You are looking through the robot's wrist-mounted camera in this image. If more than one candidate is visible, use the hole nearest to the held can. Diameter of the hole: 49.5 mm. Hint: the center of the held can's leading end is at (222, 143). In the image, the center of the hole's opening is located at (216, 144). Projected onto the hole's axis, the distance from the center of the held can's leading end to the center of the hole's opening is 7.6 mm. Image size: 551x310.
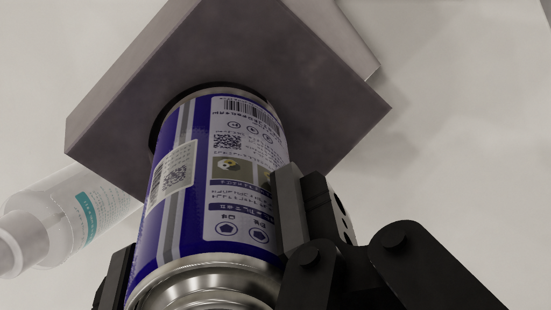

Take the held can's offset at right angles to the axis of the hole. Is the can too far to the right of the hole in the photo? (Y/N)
Y
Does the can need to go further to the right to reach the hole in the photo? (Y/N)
N
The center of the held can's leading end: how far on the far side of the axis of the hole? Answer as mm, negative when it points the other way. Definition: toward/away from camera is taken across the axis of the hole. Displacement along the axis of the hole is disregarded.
-3.7
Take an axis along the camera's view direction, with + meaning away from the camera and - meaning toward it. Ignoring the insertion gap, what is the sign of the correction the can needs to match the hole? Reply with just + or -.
+
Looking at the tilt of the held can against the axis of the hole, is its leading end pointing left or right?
Right
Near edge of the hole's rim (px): (192, 86)
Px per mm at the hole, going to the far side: 2.4
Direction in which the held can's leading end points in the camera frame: [-0.06, -0.51, 0.86]
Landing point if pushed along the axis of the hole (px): (218, 134)
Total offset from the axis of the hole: 4.2 mm
